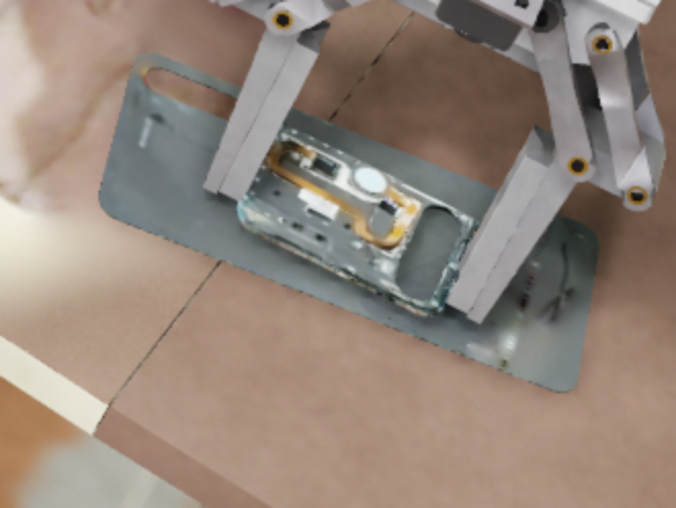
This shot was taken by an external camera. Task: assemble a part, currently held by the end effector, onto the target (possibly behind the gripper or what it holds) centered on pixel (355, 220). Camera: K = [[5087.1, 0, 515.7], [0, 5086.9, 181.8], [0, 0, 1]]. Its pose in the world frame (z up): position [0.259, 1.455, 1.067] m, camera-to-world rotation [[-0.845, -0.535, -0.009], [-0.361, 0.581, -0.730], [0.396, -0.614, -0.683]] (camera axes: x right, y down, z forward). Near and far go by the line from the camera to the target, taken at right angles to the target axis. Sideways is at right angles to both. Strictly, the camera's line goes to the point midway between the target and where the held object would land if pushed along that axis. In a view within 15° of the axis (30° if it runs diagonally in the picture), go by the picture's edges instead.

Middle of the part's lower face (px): [355, 222]
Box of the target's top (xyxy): [93, 44, 603, 399]
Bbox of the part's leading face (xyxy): [229, 121, 477, 325]
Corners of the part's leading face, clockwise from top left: [273, 121], [477, 222], [438, 325], [229, 221]
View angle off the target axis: 46°
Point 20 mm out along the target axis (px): [380, 179]
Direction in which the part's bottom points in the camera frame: [-0.39, 0.64, 0.67]
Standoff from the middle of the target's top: 4 mm
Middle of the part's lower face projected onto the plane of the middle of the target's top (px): [350, 230]
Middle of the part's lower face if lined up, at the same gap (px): [359, 213]

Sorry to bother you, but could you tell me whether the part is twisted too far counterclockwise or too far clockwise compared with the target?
Clockwise

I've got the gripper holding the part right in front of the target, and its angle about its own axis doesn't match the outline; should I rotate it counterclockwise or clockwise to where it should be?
Rotate it 8° counterclockwise.

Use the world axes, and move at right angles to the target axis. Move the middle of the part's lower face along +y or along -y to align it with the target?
-y

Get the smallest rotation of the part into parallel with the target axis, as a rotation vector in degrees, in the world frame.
[-1, -1, 0]

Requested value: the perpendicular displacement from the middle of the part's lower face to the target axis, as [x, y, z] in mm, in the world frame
[0.3, -4.4, 0.0]

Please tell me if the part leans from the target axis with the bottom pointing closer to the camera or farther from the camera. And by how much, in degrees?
Closer, 1°

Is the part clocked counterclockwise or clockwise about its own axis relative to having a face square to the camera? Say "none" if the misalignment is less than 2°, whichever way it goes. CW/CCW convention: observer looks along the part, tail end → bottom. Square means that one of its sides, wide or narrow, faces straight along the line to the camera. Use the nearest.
Counterclockwise

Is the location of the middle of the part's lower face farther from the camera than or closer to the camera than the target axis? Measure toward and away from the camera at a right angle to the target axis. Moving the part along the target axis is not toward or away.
Closer

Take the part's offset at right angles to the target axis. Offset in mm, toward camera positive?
4 mm
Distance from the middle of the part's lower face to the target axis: 4 mm
